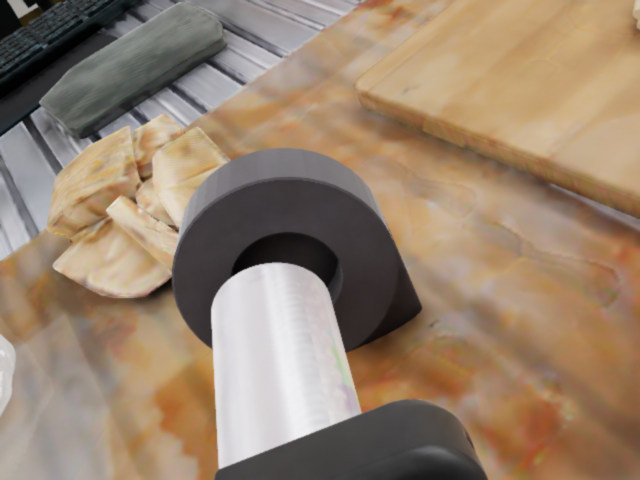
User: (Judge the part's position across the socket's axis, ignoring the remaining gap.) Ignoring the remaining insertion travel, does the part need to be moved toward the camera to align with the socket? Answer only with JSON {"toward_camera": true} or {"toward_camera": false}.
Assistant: {"toward_camera": false}
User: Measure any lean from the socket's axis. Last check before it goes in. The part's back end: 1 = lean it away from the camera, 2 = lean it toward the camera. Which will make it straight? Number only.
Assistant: 2
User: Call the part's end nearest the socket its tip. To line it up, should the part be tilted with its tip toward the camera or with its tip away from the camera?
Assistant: Tilt it 8° with its tip away from the camera.
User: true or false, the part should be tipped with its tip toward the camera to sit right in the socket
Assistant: false
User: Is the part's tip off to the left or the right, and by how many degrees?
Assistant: The left, 4°
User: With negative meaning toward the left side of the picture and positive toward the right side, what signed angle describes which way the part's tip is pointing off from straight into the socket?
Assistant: -4°
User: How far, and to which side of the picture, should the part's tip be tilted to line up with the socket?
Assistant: 4° to the right
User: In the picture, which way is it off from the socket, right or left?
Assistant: left
